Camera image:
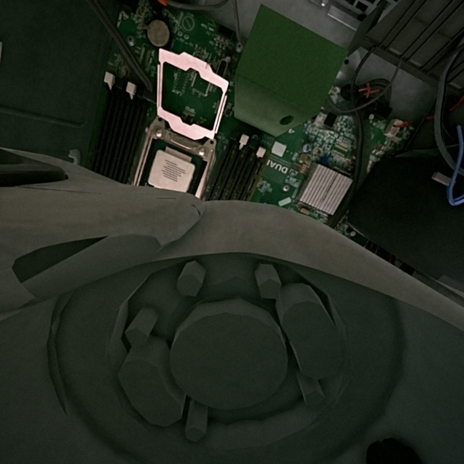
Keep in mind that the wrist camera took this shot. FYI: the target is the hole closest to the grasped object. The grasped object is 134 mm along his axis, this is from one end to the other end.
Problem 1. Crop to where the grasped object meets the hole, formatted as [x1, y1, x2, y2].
[210, 80, 360, 230]
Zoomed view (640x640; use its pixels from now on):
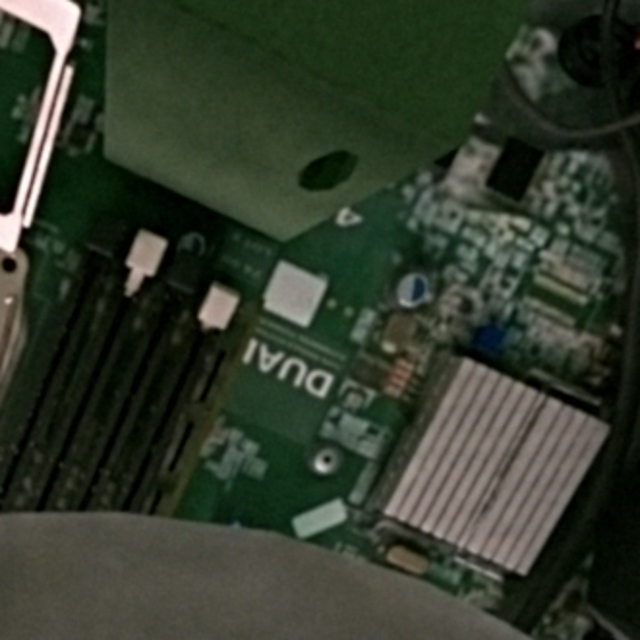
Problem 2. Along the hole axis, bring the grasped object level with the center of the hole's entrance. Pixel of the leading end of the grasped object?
(309,169)
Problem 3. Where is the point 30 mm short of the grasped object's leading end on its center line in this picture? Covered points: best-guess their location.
(175,469)
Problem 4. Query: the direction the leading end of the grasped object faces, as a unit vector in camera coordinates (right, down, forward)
[0.40, -0.90, -0.18]
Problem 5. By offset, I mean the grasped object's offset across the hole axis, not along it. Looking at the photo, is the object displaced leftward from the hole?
Yes
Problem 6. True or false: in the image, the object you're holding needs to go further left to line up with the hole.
False
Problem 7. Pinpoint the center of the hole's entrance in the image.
(326,172)
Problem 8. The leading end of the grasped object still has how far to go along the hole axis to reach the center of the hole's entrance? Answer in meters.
0.023 m
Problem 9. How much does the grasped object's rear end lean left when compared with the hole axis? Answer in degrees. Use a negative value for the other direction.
0
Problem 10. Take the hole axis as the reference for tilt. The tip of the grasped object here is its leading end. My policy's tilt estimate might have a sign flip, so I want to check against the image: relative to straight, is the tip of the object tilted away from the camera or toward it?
The tip is tilted away from the camera.
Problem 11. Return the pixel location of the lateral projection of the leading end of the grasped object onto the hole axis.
(262,312)
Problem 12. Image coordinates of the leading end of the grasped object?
(247,307)
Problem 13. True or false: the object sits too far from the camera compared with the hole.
True
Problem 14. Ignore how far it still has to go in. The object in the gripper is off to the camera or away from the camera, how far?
Away from the camera, 3 mm.
